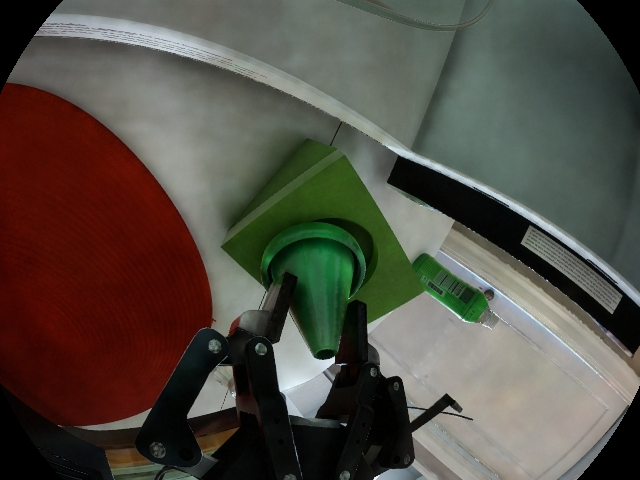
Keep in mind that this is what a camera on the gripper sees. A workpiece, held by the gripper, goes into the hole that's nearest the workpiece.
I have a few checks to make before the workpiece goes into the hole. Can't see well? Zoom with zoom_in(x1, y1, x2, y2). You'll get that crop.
zoom_in(200, 160, 410, 370)
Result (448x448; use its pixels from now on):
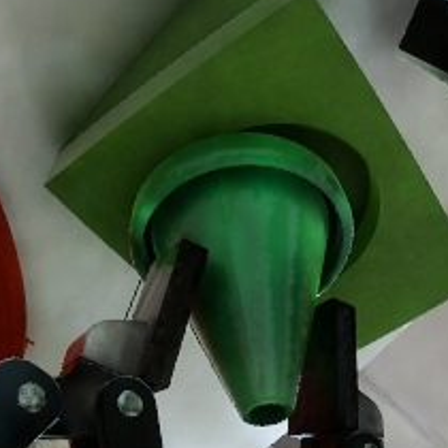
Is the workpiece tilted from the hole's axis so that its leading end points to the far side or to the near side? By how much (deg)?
near side, 1°
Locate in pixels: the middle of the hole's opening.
(274, 223)
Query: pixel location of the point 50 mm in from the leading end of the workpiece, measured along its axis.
(258, 350)
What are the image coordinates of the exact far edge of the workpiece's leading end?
(256, 303)
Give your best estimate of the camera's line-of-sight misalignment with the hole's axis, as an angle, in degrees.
37°
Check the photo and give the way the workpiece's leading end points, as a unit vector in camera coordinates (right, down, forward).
[-0.11, -0.51, 0.85]
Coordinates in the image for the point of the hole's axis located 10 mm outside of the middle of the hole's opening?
(279, 242)
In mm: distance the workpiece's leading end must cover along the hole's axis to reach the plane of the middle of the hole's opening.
0.6 mm
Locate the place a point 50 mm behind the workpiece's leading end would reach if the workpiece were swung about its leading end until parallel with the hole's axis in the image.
(257, 349)
